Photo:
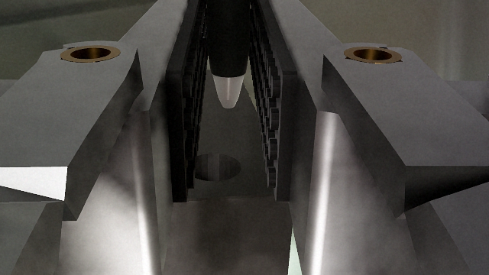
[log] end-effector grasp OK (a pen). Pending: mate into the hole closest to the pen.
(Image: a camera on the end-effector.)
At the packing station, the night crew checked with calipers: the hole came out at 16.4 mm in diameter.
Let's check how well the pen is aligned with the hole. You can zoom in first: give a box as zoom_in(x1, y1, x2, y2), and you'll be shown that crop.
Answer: zoom_in(50, 0, 310, 260)
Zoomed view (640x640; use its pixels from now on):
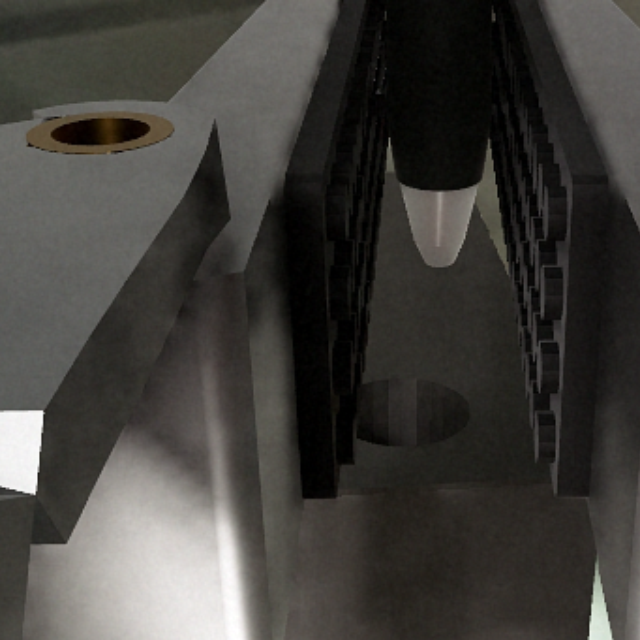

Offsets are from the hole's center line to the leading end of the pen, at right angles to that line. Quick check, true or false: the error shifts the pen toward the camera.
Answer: False

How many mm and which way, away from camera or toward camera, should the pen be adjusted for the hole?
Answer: 3 mm toward the camera.

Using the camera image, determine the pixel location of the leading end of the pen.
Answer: (439, 262)

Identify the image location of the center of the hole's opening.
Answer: (402, 410)

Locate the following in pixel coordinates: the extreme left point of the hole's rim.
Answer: (332, 409)

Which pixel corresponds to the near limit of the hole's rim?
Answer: (400, 446)

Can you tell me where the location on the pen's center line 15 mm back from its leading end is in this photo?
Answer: (439, 134)

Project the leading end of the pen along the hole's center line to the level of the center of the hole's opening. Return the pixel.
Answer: (436, 400)

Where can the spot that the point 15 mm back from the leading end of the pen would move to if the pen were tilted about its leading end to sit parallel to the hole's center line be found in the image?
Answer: (442, 134)
